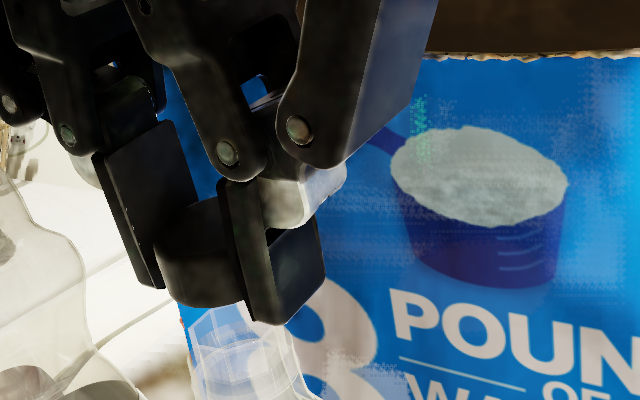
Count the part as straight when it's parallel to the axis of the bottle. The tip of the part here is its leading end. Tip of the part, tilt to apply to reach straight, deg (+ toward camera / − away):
5°
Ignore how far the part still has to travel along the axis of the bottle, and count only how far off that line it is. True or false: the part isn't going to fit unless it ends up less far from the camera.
False
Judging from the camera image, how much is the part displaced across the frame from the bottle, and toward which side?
1.5 mm toward the right
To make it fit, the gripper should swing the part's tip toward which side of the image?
Left
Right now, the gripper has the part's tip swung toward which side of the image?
Right
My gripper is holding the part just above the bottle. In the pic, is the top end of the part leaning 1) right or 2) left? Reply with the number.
2
